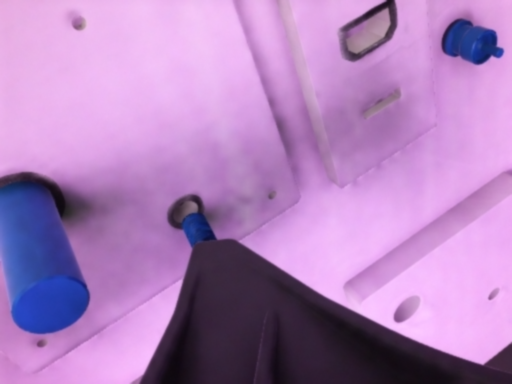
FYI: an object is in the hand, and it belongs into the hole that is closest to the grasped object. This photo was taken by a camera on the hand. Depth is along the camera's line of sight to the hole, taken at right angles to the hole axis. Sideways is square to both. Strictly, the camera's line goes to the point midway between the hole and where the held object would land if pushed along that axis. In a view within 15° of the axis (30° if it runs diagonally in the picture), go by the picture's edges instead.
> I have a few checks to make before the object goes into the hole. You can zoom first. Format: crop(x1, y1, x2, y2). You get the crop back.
crop(140, 180, 240, 280)
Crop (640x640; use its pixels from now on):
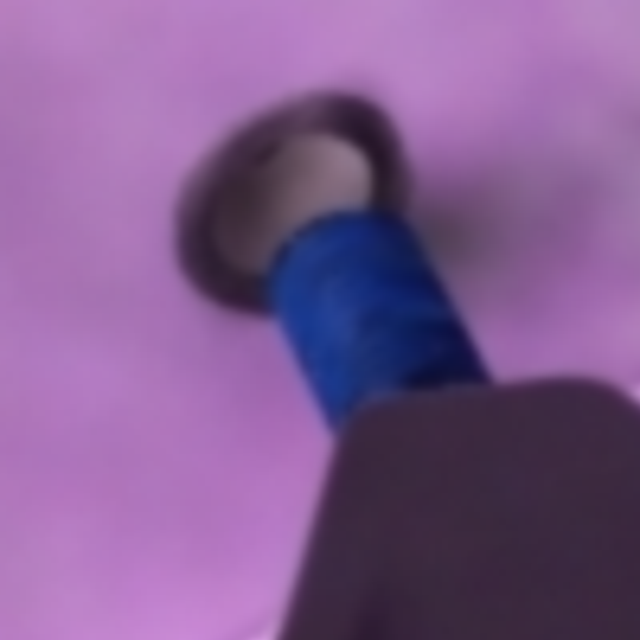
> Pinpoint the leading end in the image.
(342, 268)
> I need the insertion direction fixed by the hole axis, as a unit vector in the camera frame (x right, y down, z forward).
[-0.48, -0.49, 0.73]
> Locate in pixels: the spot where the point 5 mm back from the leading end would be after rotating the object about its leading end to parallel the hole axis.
(382, 321)
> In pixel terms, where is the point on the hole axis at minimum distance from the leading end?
(320, 243)
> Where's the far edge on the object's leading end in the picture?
(378, 317)
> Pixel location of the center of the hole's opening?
(295, 210)
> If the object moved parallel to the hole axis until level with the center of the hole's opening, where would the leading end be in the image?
(318, 234)
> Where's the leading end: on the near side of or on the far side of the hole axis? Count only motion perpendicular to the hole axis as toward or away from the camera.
Far side
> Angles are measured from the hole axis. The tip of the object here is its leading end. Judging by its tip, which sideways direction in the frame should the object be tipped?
Left
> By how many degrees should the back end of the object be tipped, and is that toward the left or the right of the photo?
6°, toward the right.
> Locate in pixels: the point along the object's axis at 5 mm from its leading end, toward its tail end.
(372, 326)
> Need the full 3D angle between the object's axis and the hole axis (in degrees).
6°
